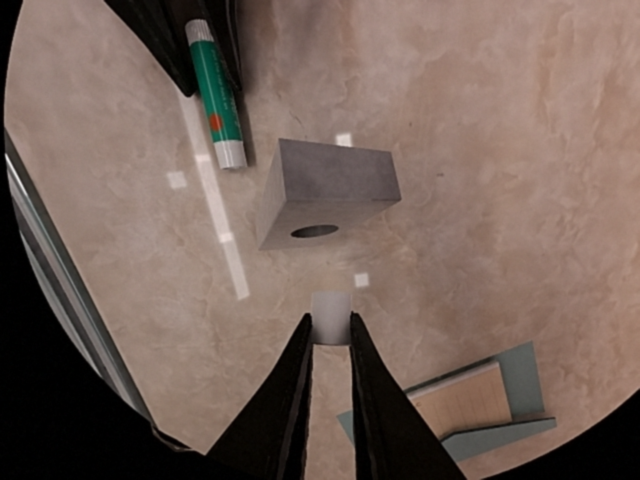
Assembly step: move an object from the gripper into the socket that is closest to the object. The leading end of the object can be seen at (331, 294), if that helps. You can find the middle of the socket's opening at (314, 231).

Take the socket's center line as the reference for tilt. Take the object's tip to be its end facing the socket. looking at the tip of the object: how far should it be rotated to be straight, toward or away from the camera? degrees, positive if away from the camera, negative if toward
-13°

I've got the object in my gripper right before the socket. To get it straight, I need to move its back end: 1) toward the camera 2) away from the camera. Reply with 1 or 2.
2

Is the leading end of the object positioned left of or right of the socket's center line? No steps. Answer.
right

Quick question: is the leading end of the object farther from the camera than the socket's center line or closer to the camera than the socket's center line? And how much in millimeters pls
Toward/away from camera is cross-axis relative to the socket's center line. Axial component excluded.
Unclear from this view: probably between 8.0 mm closer and 2.0 mm farther. A closer look or another angle would help.

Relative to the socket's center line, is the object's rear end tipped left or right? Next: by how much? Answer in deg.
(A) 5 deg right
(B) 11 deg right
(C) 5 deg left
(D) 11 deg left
D

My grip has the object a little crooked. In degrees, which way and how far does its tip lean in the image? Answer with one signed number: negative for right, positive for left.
-11°

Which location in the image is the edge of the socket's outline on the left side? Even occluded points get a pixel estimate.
(290, 235)

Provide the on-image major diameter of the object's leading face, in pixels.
40 px

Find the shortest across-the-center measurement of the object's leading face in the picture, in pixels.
7 px

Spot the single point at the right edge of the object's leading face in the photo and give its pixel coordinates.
(351, 295)

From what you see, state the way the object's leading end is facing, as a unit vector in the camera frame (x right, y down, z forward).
[0.05, -0.91, 0.40]

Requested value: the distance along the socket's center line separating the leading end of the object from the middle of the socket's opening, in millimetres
32.5 mm

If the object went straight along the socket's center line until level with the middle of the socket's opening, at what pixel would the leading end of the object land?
(322, 230)

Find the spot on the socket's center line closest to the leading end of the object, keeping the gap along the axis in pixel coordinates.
(323, 295)
